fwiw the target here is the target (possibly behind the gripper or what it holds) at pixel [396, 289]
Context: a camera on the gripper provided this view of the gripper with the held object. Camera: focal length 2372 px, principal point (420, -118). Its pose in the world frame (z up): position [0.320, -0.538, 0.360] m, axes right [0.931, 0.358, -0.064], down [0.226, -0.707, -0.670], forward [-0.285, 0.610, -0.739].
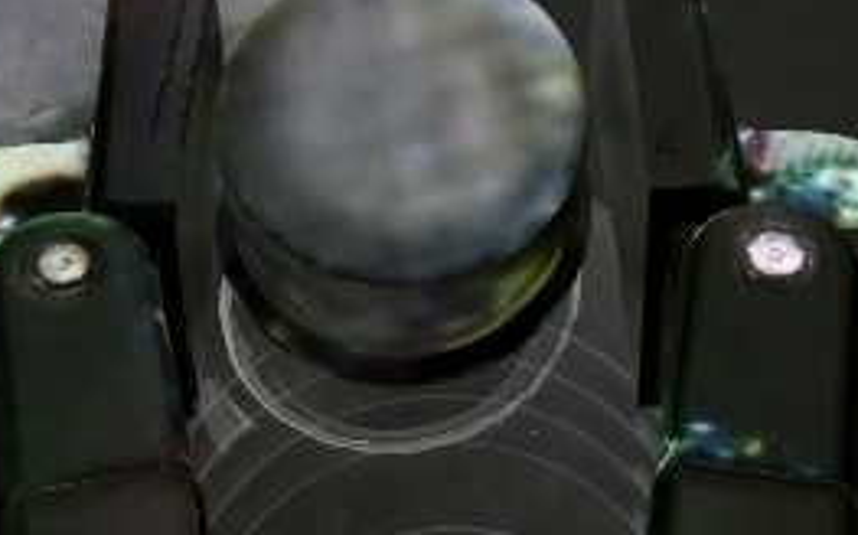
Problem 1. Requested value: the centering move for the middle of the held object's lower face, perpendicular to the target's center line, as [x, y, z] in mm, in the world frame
[-2.9, 2.7, 0.0]
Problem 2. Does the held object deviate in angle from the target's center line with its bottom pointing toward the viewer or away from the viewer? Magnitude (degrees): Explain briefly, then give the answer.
Bottom at (401, 208)
10 mm back along its center line: (400, 156)
If it were straight, that would be at (392, 139)
The difference has a component of 16.7 px toward the viewer
At about 9.98 px/mm, that's 16.7 / 9.98 = 1.7 mm
Its top leans asin(1.7 / 10) = 10° that way, so its bottom points away from the viewer
Answer: Away, 10°
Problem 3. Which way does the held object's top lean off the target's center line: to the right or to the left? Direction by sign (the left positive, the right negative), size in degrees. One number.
-3
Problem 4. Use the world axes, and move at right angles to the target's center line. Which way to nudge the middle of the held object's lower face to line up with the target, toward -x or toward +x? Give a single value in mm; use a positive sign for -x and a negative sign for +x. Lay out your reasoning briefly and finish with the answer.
Move to the right ≈ -1.3 mm, along [0.89, 0.46, 0.00]
Move away from the viewer ≈ 3.7 mm, along [-0.46, 0.89, 0.00]
x: -1.3 × 0.89 + 3.7 × -0.46 = -2.9 mm
Answer: +2.9
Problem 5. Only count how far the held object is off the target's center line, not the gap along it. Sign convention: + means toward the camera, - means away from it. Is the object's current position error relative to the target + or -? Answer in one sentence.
The error is +.
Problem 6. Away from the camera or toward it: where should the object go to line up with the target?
Away from it
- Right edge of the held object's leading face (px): (589, 187)
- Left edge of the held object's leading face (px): (210, 230)
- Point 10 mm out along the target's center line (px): (388, 228)
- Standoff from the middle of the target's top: 18.0 mm
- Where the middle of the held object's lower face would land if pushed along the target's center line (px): (415, 322)
